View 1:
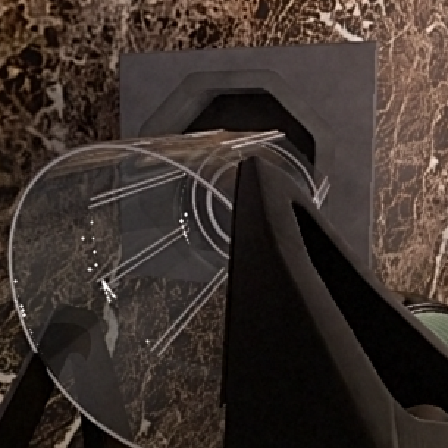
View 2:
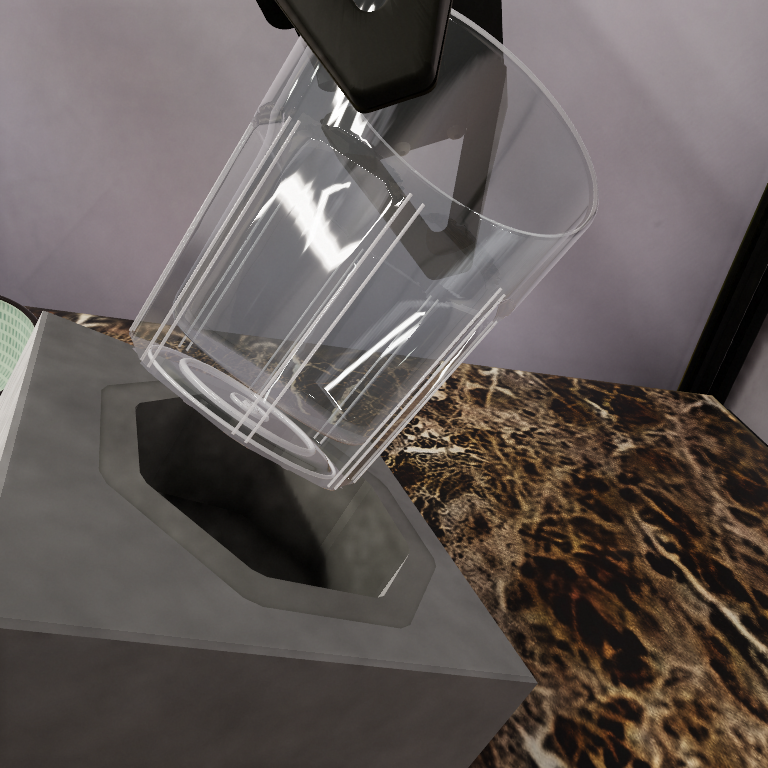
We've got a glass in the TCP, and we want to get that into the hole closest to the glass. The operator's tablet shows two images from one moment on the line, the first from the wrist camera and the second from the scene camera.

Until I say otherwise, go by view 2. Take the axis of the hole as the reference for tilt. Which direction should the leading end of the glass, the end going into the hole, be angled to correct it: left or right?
right

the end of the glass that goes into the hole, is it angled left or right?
left

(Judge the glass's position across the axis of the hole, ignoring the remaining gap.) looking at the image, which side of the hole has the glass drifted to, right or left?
left

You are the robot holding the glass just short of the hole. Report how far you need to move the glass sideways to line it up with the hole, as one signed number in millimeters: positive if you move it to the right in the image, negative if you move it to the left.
+17 mm

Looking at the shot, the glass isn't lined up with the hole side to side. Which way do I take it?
Right

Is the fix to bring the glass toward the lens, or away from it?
Toward the lens, 6 mm.

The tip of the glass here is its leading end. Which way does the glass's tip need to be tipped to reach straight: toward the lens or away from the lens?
Away from the lens, by 11.4°.

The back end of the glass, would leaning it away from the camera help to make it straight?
No
